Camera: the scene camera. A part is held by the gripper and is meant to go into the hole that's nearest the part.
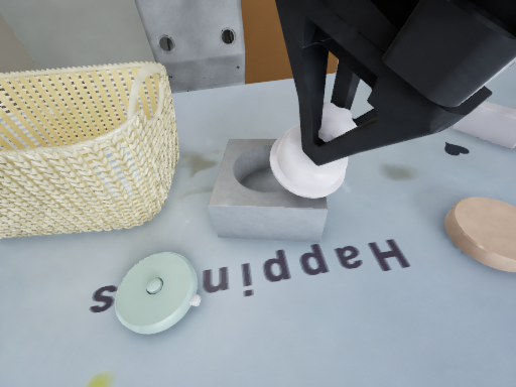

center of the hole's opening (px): (269, 166)
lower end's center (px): (306, 163)
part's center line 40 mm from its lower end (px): (332, 122)
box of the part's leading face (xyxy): [269, 133, 342, 198]
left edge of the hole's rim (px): (233, 165)
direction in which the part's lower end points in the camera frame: [-0.16, 0.44, 0.89]
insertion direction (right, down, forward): [0.06, 0.69, 0.72]
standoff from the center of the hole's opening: 15.0 mm
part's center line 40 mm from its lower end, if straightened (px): (313, 108)
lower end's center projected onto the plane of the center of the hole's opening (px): (304, 179)

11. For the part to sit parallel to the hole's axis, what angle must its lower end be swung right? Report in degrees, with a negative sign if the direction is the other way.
+14.3

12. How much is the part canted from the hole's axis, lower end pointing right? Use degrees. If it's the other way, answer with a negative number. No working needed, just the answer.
-14.3

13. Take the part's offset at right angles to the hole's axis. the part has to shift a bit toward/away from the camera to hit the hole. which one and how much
away, 14.3 mm

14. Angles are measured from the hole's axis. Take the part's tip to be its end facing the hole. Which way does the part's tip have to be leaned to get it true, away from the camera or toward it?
Toward

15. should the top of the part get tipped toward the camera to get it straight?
no
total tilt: 21.5°
